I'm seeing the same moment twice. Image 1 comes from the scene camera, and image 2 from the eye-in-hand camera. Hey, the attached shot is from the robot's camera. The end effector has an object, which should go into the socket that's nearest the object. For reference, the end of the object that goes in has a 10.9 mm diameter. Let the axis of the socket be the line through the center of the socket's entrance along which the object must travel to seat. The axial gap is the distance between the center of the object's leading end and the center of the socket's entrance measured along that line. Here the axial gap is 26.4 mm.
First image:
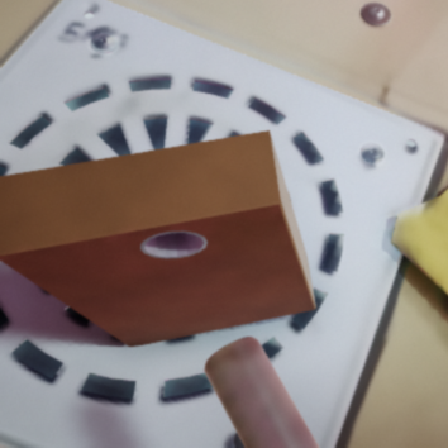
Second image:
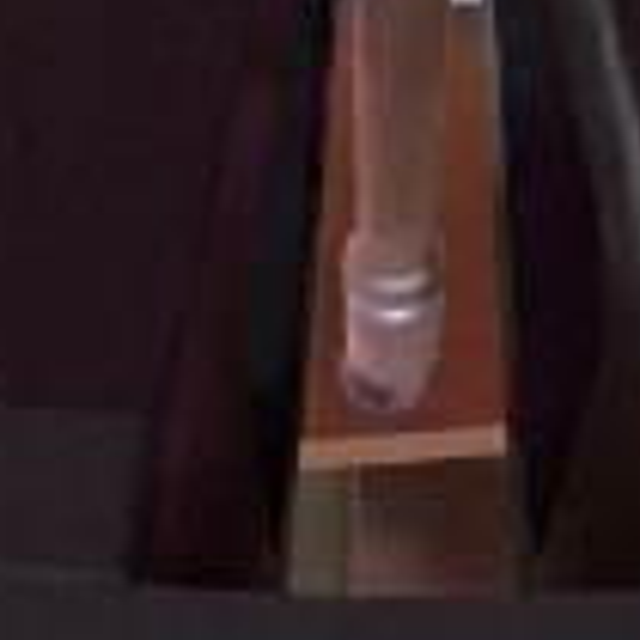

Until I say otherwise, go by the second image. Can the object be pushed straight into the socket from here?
Not yet. Tilt the object's tail end 21° to the right, pivoting on its leading end. Shift the object 9 mm to the right and 6 mm toward the top of the picture. Then guide it straight in.
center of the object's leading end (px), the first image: [229, 351]
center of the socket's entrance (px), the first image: [174, 245]
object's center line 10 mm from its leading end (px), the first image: [254, 396]
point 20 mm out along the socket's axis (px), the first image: [181, 336]
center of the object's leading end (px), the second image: [392, 352]
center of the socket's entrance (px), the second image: [381, 372]
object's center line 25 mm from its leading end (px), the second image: [394, 284]
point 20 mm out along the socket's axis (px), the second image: [437, 329]
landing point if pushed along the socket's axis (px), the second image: [320, 406]
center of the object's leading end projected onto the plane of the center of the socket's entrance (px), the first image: [215, 227]
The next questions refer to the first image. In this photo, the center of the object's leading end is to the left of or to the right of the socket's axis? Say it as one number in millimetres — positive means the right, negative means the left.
8
